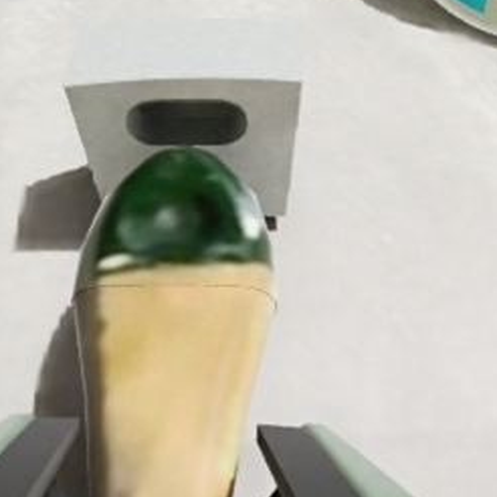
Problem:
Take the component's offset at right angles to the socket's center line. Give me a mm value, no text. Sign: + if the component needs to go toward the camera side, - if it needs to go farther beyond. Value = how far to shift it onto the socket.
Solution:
2.6
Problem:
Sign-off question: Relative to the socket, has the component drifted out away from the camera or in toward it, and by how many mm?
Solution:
Out away from the camera, 2.6 mm
